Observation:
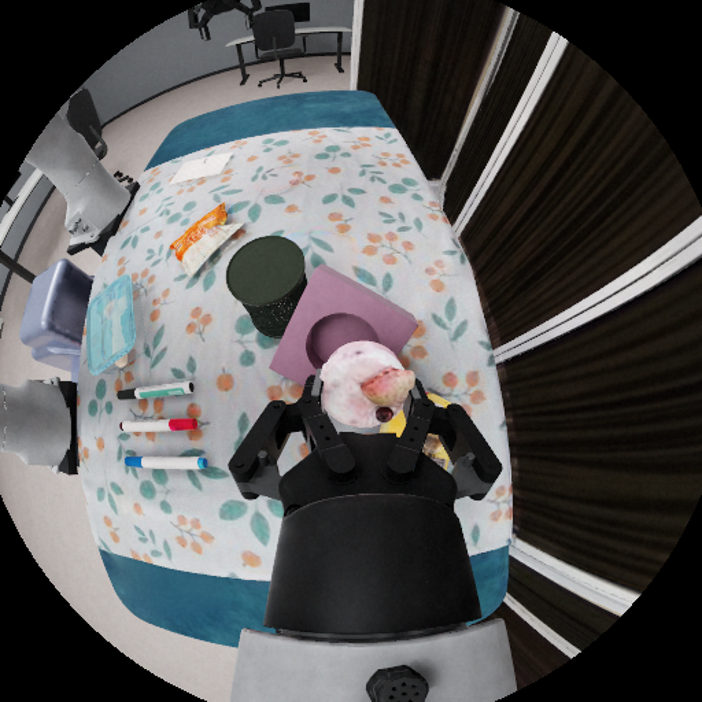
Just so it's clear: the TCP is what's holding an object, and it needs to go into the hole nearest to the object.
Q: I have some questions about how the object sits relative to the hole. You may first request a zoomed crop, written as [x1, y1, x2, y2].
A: [250, 240, 440, 430]
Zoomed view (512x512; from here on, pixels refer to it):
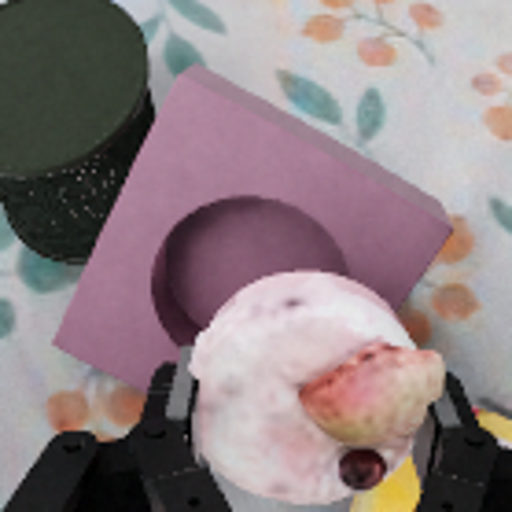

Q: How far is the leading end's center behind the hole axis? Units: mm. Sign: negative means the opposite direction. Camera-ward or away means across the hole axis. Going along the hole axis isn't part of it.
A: 3.6

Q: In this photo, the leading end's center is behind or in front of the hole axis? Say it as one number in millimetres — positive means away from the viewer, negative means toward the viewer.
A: 3.6

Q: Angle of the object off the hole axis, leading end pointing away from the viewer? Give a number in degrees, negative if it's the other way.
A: -2

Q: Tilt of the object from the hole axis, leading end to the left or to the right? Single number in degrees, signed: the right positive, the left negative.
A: -1
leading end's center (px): (306, 362)
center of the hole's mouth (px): (250, 293)
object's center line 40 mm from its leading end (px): (304, 448)
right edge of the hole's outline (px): (350, 305)
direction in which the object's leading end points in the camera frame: [0.05, -0.47, 0.88]
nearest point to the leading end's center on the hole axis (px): (239, 343)
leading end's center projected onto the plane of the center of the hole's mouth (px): (308, 309)
